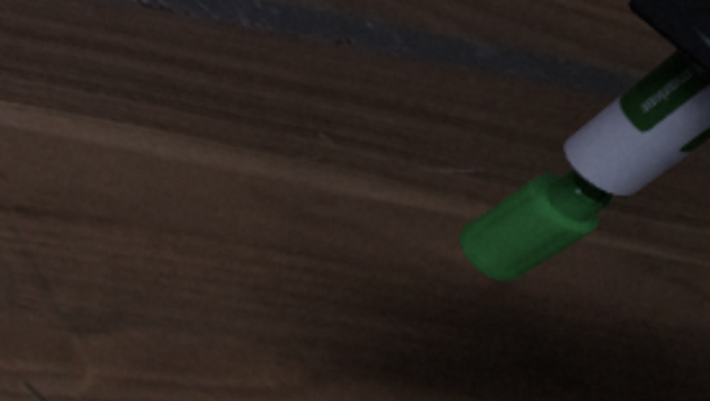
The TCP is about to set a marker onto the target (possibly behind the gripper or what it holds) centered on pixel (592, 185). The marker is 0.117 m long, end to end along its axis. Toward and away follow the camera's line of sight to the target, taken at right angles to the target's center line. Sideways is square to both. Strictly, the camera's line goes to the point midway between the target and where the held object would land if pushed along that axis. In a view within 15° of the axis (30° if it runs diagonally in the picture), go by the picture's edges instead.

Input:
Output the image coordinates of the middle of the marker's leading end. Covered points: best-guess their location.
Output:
[598, 167]
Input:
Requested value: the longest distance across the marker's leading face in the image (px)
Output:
86 px
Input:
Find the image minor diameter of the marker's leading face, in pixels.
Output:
38 px
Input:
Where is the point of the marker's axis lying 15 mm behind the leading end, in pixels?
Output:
[663, 117]
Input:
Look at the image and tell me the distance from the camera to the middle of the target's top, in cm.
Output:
30.8 cm
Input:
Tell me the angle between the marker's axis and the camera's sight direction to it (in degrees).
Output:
66 degrees
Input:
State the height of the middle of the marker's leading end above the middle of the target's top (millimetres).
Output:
4.3 mm
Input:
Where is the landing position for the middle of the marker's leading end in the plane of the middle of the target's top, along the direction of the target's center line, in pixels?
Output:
[581, 179]
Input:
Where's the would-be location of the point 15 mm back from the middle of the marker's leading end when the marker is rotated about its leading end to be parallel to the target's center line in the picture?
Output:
[665, 122]
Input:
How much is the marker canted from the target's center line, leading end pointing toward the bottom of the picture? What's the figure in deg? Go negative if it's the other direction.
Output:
4
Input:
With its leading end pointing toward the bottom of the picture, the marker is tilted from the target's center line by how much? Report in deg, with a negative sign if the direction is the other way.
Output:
4
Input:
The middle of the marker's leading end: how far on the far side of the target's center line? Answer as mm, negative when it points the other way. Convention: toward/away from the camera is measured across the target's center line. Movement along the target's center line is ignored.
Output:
-1.4
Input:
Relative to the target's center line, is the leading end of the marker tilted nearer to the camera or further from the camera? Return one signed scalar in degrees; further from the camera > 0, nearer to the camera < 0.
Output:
-4
